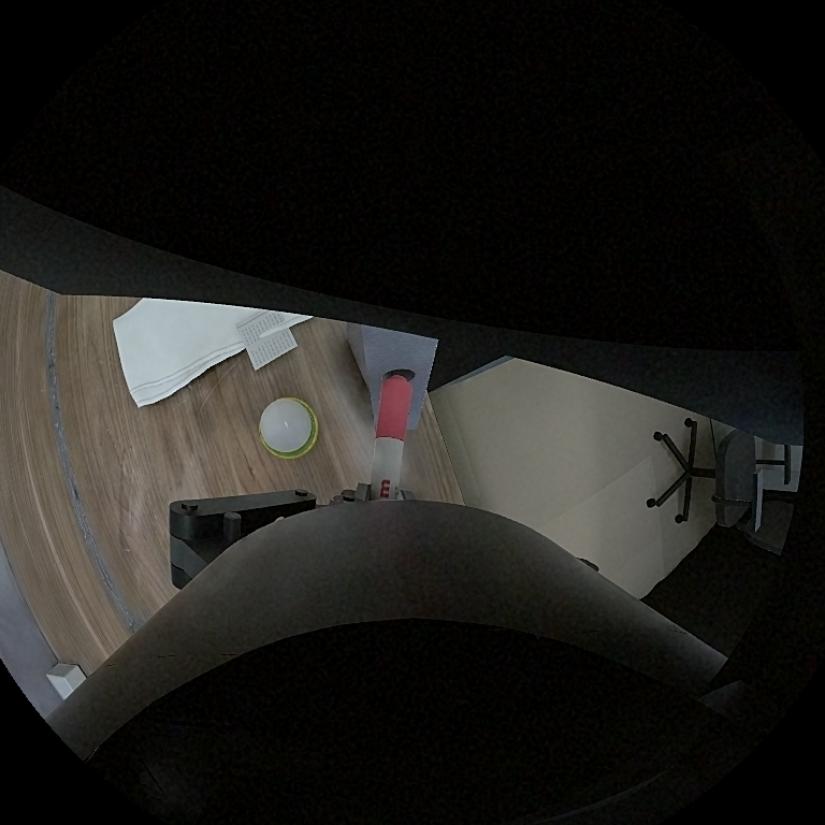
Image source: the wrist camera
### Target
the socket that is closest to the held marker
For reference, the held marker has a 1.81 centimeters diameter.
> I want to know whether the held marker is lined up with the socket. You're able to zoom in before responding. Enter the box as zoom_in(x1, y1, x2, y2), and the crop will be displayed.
zoom_in(340, 310, 500, 470)
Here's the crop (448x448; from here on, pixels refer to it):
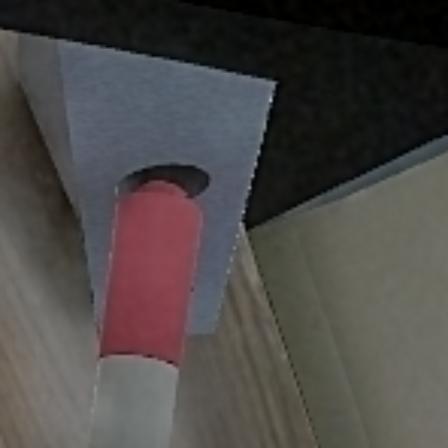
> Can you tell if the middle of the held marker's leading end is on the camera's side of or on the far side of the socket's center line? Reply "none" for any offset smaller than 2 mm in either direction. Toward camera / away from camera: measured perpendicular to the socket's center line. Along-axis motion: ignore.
Camera's side
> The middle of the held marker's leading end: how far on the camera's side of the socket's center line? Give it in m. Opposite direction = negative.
0.004
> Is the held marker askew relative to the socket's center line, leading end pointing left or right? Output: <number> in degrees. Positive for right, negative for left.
14
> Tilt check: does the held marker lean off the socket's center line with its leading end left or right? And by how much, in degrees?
Right, 14°
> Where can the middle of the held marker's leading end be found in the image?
(162, 190)
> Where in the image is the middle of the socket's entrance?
(162, 186)
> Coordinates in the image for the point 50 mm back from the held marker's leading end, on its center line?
(131, 422)
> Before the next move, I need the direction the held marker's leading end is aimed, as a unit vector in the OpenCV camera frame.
[0.11, -0.93, 0.34]
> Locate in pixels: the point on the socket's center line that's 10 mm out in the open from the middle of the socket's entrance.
(168, 228)
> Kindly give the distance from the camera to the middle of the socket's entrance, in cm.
20.2 cm
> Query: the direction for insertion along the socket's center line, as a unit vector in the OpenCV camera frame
[-0.14, -0.93, 0.33]
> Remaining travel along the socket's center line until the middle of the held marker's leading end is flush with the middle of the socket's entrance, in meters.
0.003 m
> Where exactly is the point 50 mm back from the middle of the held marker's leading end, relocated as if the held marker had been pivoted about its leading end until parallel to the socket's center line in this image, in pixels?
(195, 422)
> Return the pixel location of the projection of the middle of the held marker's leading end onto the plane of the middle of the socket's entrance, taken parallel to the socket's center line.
(160, 177)
